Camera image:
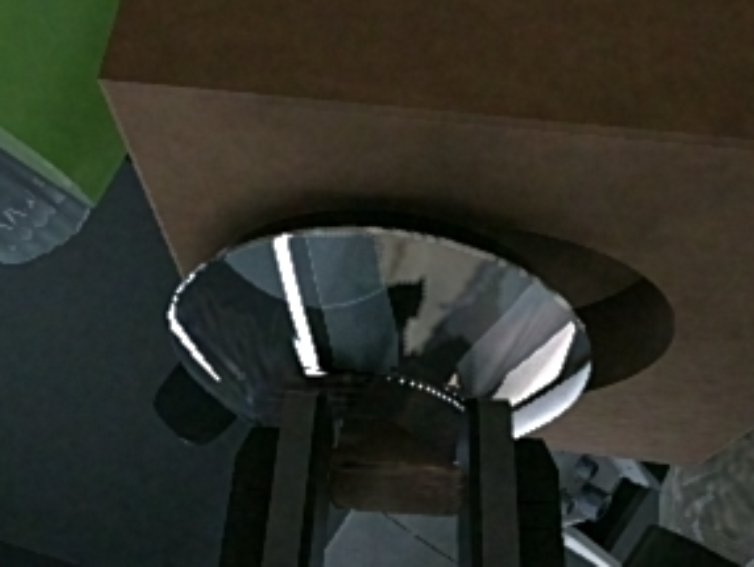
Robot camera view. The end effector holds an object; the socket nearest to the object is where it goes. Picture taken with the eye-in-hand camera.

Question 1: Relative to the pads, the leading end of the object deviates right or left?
right
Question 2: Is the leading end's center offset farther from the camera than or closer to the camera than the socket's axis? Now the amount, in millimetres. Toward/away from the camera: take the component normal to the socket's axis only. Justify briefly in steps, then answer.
Leading end at x=377, y=331, socket at x=460, y=331
Gap along the axis ≈ 6.1 mm
Pushed straight in, it lands at x=381, y=304
Its miss has a component of 19.1 px closer to the camera
Scale that way ≈ 2.13 px/mm
Offset = 19.1 / 2.13 = 9.0 mm
=> 9.0 mm closer
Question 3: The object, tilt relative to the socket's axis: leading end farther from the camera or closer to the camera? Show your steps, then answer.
Leading end at x=377, y=331
30 mm back along its center line: x=361, y=472
If it were straight, that would be at x=358, y=479
The difference has a component of 6.0 px closer to the camera
At about 1.37 px/mm, that's 6.0 / 1.37 = 4.4 mm
Its back end leans asin(4.4 / 30) = 8° that way, so its leading end points farther from the camera
=> farther
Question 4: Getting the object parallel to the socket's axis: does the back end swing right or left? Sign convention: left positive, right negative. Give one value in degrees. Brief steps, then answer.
Leading end at x=377, y=331
30 mm back along its center line: x=361, y=472
If it were straight, that would be at x=358, y=479
The difference has a component of 3.4 px right
At about 5.51 px/mm, that's 3.4 / 5.51 = 0.6 mm
Its back end leans asin(0.6 / 30) = 1° that way, so its leading end points left
=> 1
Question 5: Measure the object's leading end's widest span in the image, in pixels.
371
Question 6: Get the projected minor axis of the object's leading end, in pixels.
204
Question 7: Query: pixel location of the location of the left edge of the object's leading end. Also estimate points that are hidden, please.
x=200, y=316
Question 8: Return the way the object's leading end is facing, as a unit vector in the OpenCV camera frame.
[0.13, -0.87, 0.47]
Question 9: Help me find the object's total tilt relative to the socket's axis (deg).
8
